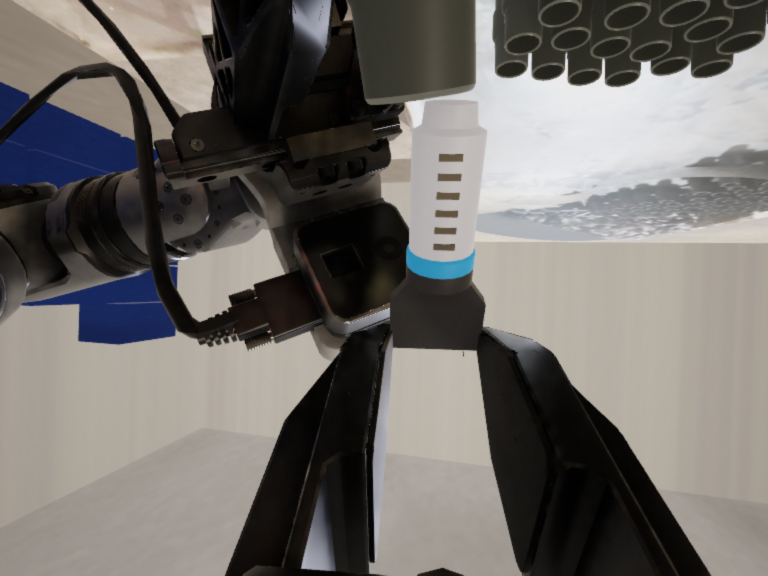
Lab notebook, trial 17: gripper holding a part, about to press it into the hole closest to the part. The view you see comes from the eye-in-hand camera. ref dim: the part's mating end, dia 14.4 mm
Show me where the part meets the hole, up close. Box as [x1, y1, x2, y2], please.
[280, 10, 610, 340]
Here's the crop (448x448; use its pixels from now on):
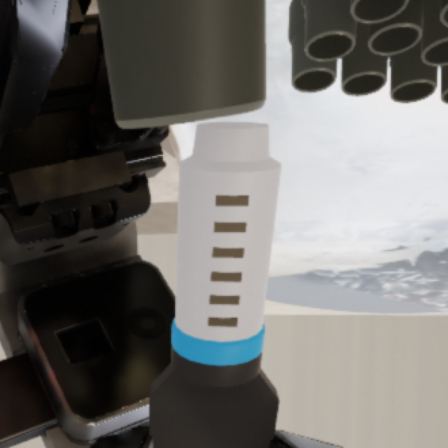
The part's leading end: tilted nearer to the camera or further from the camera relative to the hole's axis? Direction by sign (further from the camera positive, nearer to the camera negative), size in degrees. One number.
-1
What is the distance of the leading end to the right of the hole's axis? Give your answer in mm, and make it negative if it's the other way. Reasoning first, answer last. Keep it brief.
Leading end at (232, 125), hole at (189, 116)
Gap along the axis ≈ 1.8 mm
Pushed straight in, it lands at (232, 110)
Its miss has a component of 42.9 px to the right
Scale that way ≈ 7.31 px/mm
Offset = 42.9 / 7.31 = 5.9 mm
=> 5.9
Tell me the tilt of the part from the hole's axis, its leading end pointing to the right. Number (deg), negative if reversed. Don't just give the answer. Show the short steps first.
Leading end at (232, 125)
50 mm back along its center line: (211, 420)
If it were straight, that would be at (247, 422)
The difference has a component of 36.4 px to the left
At about 5.47 px/mm, that's 36.4 / 5.47 = 6.7 mm
Its rear end leans asin(6.7 / 50) = 8° that way, so its leading end points to the right
=> 8
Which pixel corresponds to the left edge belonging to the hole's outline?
(124, 126)
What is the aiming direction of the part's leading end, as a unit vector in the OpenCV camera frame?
[-0.01, -0.86, -0.51]
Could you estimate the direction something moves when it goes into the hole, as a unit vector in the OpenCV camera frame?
[-0.14, -0.87, -0.48]
